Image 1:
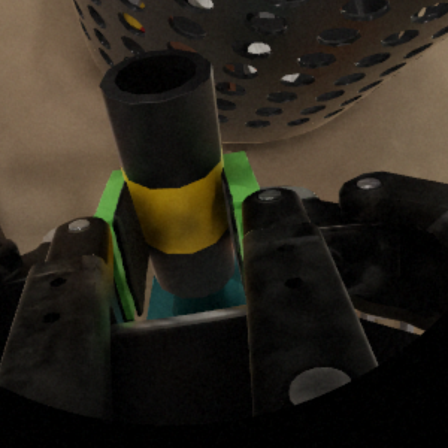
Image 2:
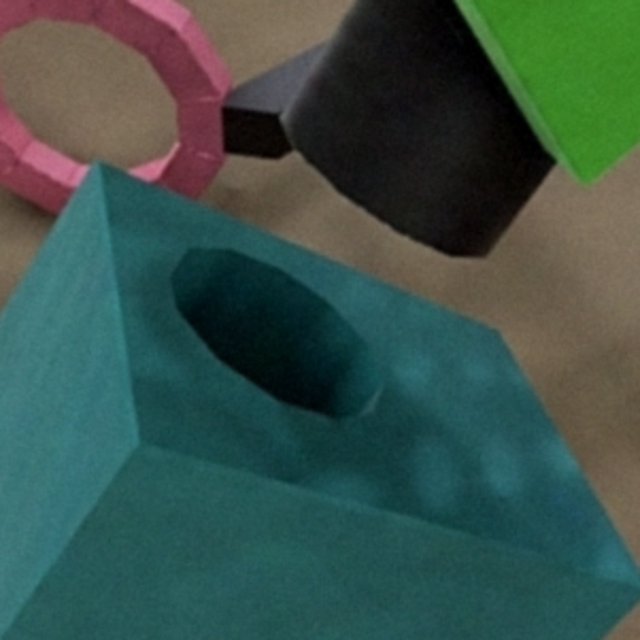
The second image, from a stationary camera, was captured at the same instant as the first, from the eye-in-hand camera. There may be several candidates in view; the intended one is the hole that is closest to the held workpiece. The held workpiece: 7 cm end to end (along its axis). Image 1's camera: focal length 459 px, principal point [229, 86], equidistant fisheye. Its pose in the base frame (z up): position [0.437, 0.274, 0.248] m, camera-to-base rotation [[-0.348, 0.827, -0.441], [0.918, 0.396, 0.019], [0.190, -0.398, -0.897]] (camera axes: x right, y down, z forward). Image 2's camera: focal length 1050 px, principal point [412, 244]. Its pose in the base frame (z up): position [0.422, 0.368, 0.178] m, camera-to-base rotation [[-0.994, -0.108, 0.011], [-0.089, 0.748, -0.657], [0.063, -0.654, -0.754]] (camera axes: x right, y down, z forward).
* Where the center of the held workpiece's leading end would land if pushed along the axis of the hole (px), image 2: [290, 314]
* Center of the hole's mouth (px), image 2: [280, 327]
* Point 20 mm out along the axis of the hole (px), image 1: [205, 269]
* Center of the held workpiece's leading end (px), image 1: [194, 265]
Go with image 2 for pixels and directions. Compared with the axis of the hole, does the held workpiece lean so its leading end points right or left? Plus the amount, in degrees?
1 degree right
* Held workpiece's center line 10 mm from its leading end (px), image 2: [438, 107]
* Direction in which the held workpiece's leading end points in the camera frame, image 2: [-0.56, 0.77, 0.30]
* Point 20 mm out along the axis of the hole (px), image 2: [383, 186]
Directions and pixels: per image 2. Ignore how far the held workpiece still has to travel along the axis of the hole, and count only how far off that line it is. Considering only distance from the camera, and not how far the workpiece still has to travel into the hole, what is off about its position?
It is too far from the camera
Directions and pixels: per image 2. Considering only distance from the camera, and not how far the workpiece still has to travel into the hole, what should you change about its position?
Move it closer to the camera
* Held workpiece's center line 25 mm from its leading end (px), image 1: [182, 212]
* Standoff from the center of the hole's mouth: 19 mm
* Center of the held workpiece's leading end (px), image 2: [386, 182]
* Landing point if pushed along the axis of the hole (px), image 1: [200, 299]
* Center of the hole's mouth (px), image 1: [210, 304]
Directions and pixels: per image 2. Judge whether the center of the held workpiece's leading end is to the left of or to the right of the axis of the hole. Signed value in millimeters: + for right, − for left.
0
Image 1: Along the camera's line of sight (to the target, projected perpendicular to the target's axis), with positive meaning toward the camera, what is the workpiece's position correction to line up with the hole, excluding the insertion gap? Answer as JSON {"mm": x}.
{"mm": 3}
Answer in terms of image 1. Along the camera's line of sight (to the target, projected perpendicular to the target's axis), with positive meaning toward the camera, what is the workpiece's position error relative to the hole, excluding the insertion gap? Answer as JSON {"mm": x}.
{"mm": -3}
